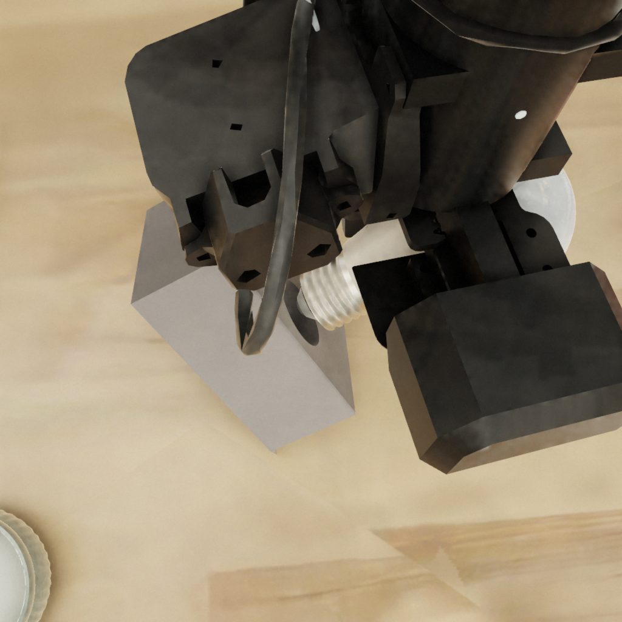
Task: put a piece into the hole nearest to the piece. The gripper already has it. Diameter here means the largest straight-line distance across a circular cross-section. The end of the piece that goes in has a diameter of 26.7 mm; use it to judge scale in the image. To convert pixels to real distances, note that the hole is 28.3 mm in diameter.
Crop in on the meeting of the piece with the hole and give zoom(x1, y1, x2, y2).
zoom(220, 180, 460, 420)
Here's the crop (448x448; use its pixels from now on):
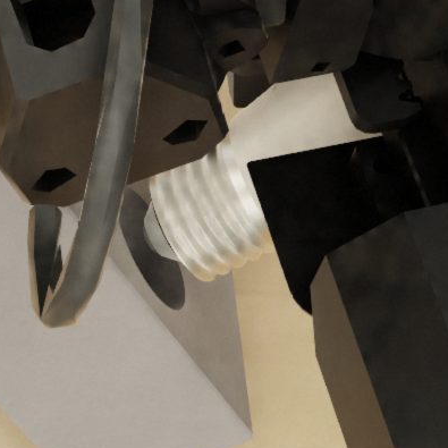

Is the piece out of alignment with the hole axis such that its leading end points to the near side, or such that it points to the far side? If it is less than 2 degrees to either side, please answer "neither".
neither

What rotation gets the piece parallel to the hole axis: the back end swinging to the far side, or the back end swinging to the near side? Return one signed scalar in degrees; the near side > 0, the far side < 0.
-1.4

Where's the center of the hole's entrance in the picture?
(151, 247)

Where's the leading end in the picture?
(149, 239)

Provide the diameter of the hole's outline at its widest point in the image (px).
136

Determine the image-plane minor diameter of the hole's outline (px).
40

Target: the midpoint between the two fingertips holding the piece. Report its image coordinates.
(294, 183)

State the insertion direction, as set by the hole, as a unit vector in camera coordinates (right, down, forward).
[-0.86, 0.41, 0.28]

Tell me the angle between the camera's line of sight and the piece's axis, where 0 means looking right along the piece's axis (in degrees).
71.5

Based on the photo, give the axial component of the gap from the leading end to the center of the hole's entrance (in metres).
0.000

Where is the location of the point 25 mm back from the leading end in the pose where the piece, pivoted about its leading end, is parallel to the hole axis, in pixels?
(255, 188)

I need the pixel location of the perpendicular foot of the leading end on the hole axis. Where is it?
(151, 247)

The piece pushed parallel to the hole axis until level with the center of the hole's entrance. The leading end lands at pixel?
(149, 239)
